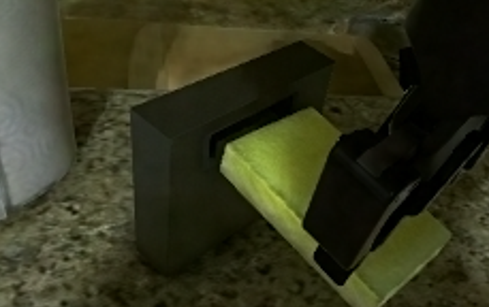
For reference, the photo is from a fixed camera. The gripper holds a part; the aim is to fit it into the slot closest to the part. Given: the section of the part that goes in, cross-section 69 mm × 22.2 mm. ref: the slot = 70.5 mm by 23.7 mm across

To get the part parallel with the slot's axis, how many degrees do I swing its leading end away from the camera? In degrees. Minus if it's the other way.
+4
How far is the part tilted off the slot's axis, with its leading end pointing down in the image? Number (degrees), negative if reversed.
-8
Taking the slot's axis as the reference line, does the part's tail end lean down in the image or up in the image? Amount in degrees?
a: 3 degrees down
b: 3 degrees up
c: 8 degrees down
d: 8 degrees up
c
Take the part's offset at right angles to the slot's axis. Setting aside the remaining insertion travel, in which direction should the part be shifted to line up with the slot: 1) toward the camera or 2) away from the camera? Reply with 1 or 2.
2
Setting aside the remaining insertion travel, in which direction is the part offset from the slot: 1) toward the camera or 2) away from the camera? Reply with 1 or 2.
1
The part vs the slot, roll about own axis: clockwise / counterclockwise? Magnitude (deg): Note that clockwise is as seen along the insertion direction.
0 degrees
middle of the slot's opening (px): [253, 128]
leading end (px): [265, 135]
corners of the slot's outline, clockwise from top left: [210, 135], [294, 93], [288, 123], [207, 166]
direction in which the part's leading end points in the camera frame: [-0.69, -0.66, 0.29]
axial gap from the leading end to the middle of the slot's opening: 14.9 mm
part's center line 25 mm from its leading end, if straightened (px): [297, 157]
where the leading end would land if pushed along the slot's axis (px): [247, 122]
